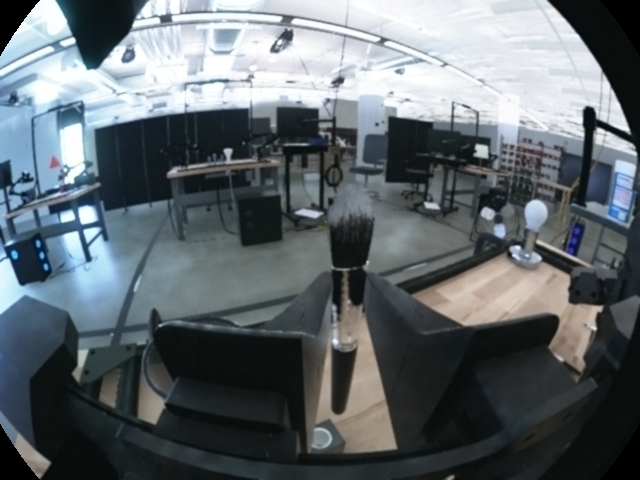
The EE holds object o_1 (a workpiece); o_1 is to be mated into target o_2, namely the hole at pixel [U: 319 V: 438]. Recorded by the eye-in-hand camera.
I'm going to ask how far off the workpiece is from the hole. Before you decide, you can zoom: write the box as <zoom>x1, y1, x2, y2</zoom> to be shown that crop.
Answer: <zoom>290, 380, 390, 480</zoom>
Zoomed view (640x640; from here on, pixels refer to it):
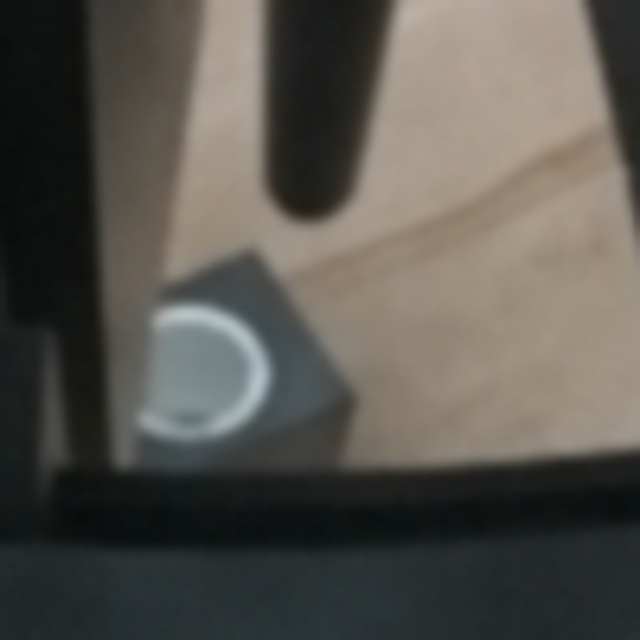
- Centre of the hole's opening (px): (188, 372)
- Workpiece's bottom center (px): (308, 199)
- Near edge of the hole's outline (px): (181, 426)
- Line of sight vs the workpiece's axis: 28 degrees
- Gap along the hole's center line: 13 mm
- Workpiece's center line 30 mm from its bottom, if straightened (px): (327, 55)
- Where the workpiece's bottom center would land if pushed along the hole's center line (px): (301, 250)
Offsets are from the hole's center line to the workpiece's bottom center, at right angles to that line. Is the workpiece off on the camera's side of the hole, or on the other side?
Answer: the other side
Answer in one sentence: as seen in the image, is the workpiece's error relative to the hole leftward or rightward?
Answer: Its error is rightward.
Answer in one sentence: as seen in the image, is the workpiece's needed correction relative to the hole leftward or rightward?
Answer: Its needed correction is leftward.
